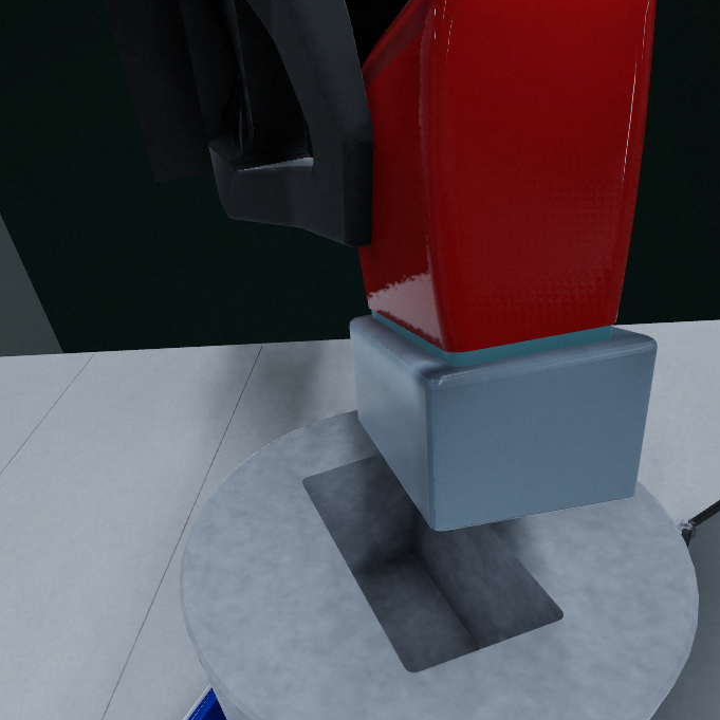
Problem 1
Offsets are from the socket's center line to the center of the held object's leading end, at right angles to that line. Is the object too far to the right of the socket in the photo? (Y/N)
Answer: Y
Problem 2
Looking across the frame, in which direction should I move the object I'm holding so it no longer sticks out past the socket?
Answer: To the left.
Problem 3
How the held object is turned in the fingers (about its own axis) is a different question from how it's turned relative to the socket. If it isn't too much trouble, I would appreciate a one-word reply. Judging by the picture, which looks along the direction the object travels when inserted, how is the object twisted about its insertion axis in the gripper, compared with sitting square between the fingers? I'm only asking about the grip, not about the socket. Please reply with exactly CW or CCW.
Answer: CCW
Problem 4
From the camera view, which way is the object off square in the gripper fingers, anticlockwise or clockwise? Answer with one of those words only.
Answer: anticlockwise
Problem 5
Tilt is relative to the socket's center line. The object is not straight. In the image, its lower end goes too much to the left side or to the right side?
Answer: right
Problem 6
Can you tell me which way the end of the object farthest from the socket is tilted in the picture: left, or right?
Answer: Left
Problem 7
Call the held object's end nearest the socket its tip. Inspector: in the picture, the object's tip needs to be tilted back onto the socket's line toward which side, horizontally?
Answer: Left
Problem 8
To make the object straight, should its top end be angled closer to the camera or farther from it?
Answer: It should be angled closer to the camera.
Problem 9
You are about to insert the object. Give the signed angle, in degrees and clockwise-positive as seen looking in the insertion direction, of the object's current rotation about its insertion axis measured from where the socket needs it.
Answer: +11°
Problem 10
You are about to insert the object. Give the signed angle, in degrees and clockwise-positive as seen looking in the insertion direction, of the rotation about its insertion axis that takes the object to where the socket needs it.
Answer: -11°
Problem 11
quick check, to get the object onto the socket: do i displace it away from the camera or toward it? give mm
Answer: toward the camera, 3.8 mm
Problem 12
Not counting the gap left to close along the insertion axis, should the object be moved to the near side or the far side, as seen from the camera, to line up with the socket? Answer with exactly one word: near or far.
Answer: near
